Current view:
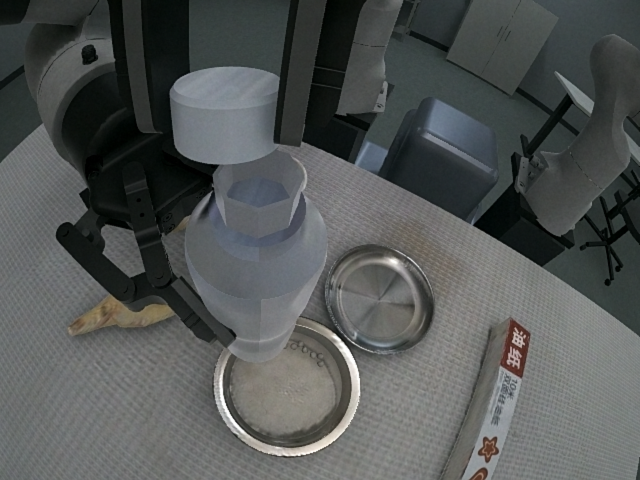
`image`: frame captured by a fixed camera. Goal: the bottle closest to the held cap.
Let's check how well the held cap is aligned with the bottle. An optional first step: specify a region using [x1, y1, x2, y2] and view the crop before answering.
[160, 20, 390, 250]
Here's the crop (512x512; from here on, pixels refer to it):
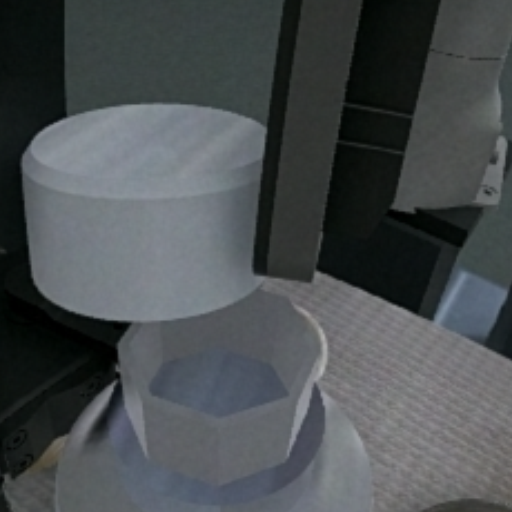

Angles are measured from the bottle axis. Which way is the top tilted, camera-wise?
Away from the camera.

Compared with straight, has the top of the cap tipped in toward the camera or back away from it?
It has tipped 11 degrees back away from the camera.
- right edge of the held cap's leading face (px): (270,256)

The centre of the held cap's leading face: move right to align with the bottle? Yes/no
yes

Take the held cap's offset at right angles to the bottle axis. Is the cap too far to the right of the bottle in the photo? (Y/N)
N
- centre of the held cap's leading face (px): (151,255)
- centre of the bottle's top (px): (219,344)
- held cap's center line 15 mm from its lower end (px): (152,148)
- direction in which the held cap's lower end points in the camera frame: [-0.17, 0.67, 0.73]
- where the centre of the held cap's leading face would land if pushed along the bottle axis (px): (152,288)

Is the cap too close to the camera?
No.

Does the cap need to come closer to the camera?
Yes.
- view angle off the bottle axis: 43°
